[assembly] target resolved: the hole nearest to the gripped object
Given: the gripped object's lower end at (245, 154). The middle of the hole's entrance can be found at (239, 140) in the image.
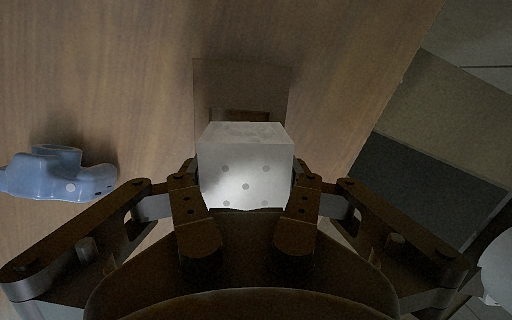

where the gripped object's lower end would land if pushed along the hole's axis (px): (244, 145)
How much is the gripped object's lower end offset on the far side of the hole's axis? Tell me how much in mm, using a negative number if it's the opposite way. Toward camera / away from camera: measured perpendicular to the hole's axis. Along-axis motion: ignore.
5
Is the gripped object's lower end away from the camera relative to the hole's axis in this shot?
yes
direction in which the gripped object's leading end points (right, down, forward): [-0.05, -0.39, 0.92]
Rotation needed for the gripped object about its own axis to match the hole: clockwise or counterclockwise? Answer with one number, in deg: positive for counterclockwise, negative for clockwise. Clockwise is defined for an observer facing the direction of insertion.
-3
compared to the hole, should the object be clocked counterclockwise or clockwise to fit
clockwise
